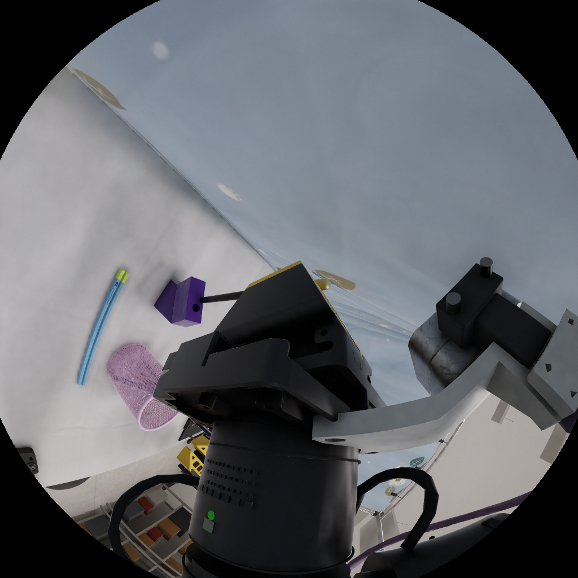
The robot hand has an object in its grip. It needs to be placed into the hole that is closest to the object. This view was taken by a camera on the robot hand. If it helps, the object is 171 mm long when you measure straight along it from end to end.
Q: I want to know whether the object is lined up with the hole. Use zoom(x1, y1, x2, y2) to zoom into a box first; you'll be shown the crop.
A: zoom(160, 250, 260, 350)
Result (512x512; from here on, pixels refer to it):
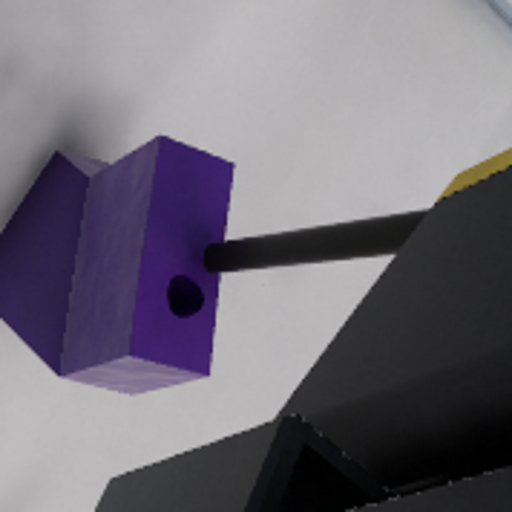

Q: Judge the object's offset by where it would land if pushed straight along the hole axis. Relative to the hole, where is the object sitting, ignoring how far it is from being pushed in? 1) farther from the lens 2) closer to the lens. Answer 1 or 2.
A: 1

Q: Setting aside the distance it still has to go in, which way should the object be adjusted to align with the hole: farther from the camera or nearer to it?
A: Nearer

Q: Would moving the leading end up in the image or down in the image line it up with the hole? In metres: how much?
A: 0.0055 m down

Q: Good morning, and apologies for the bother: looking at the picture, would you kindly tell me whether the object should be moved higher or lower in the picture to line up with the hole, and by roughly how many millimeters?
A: Lower, by 5.5 mm

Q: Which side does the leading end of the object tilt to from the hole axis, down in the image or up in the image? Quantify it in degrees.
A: 6° up

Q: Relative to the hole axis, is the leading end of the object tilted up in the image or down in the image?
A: Up

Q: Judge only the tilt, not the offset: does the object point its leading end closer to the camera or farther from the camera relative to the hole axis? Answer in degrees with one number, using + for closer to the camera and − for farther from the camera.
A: -10

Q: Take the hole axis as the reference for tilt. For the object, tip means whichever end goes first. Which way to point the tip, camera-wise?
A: Toward the camera.
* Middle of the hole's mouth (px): (184, 296)
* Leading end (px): (216, 258)
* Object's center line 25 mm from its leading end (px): (265, 252)
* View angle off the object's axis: 25°
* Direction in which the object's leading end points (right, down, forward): [-0.74, 0.10, 0.67]
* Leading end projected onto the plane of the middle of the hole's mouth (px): (208, 261)
